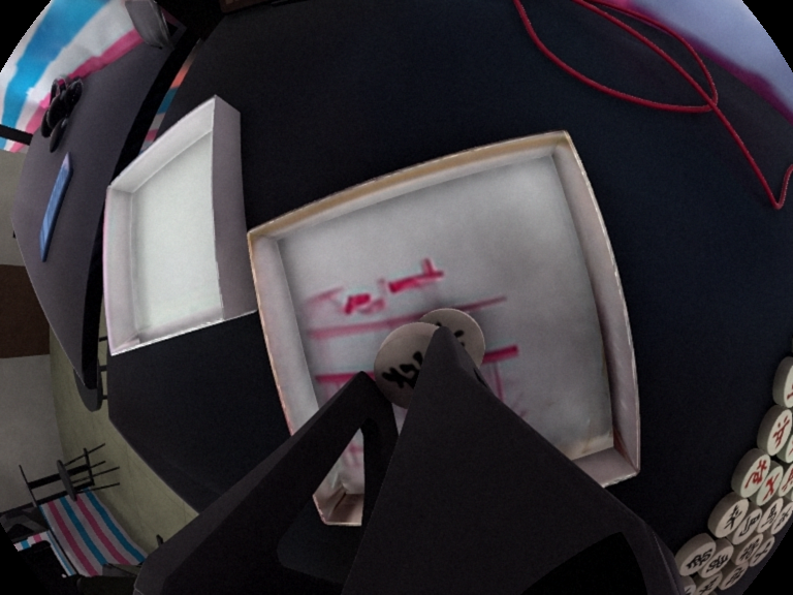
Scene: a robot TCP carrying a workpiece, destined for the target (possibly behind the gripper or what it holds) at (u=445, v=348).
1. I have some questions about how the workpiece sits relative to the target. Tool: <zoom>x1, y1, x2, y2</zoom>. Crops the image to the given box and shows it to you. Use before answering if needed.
<zoom>330, 250, 510, 430</zoom>
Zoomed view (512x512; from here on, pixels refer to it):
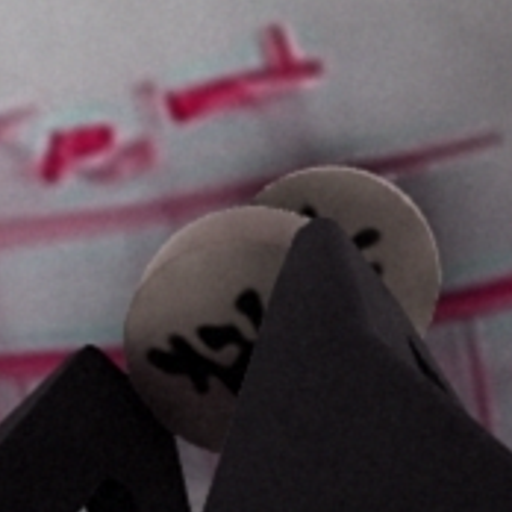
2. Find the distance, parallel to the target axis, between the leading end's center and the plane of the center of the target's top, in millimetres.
Hard to tell when looking along the axis: probably 0 to 8 mm. A look from the side would settle it.
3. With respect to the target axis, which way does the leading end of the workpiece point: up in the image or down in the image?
up
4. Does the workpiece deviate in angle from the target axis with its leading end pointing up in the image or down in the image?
up
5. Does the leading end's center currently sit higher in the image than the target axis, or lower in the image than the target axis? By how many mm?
3.0 mm lower
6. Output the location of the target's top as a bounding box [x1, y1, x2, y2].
[217, 168, 439, 390]
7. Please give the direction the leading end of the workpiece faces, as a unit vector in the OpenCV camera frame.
[0.18, -0.27, 0.95]
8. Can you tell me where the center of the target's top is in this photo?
[326, 281]
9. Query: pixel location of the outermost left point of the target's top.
[216, 278]
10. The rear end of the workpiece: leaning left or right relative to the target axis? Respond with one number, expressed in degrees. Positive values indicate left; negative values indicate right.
-3
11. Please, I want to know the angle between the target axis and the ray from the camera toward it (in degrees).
10
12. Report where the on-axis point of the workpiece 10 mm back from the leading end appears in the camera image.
[246, 357]
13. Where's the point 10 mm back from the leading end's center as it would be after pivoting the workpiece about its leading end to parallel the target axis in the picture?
[240, 331]
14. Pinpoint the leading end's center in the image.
[257, 313]
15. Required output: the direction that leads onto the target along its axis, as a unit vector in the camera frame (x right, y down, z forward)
[0.24, 0.01, 0.97]
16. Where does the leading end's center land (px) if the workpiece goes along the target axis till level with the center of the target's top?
[265, 305]
